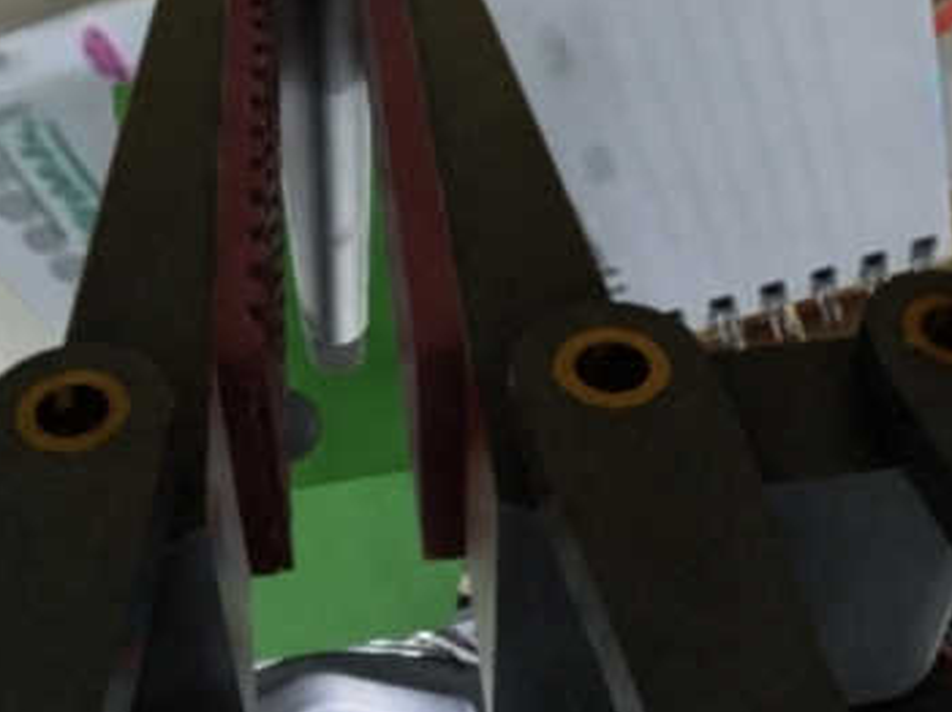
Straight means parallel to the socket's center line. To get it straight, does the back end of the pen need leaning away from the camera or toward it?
Toward the camera
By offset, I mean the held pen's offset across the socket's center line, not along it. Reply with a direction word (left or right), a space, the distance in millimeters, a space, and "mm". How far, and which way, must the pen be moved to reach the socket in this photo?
left 9.1 mm
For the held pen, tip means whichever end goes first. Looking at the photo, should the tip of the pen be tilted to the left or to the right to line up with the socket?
To the left.
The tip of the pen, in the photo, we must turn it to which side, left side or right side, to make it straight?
left
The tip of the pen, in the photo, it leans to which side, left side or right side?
right
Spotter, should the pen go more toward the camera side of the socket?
No
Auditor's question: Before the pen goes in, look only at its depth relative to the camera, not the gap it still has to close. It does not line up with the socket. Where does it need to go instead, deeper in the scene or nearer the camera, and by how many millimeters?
Deeper in the scene, 3.9 mm
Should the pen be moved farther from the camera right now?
Yes
